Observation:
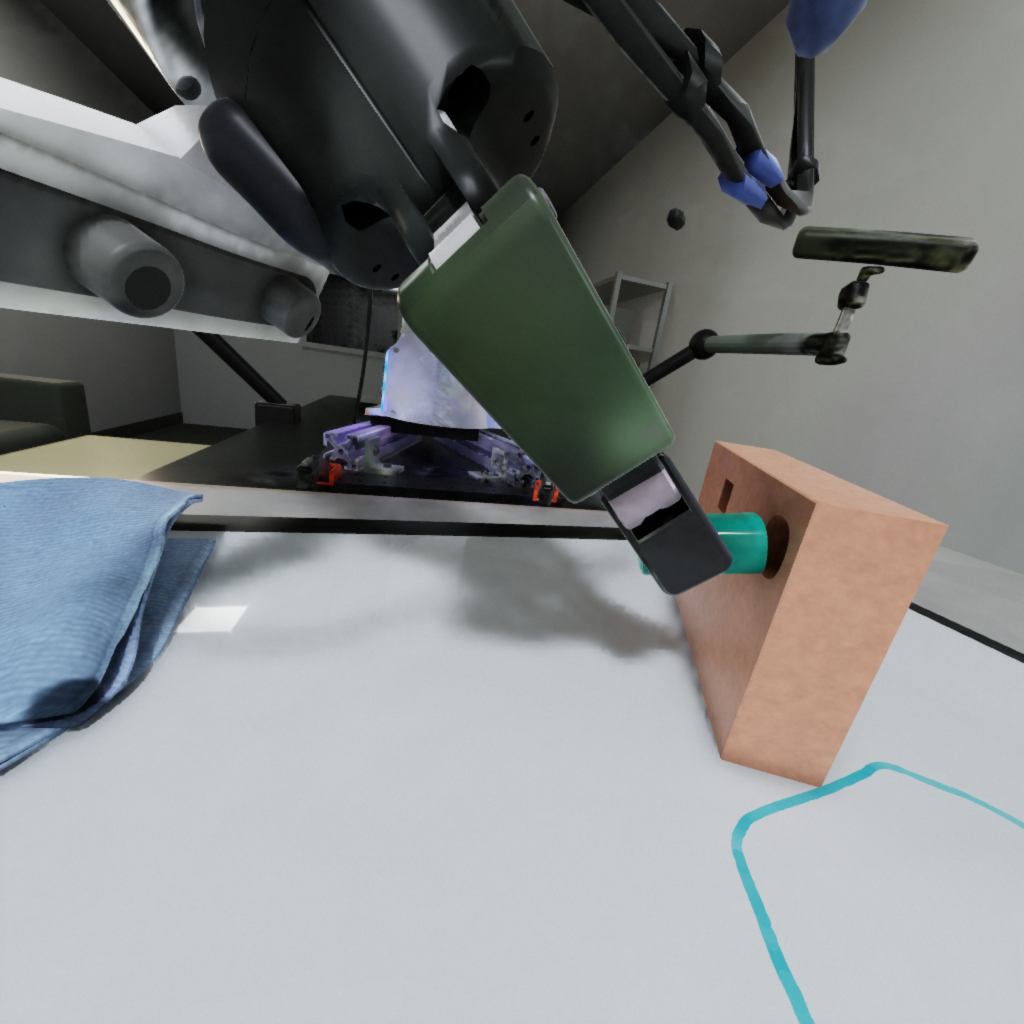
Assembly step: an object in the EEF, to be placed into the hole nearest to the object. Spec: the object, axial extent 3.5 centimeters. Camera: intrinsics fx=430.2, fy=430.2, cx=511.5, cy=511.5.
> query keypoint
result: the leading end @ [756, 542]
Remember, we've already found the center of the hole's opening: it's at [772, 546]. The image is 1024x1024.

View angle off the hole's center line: 69 deg
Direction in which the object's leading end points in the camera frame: [0.98, -0.04, -0.19]
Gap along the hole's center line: 3.9 mm
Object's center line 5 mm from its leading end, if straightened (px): [739, 539]
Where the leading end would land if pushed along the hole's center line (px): [769, 545]
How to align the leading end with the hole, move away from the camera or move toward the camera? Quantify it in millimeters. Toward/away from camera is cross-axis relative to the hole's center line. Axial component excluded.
Toward, 1.9 mm
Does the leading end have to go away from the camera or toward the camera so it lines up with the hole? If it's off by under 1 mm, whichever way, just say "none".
Toward
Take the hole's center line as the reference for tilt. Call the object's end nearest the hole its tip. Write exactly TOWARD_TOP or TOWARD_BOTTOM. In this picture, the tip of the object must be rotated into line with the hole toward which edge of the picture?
TOWARD_BOTTOM
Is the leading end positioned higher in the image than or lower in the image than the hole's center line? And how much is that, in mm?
Higher, 0.2 mm
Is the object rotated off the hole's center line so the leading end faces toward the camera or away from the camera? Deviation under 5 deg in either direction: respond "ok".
ok
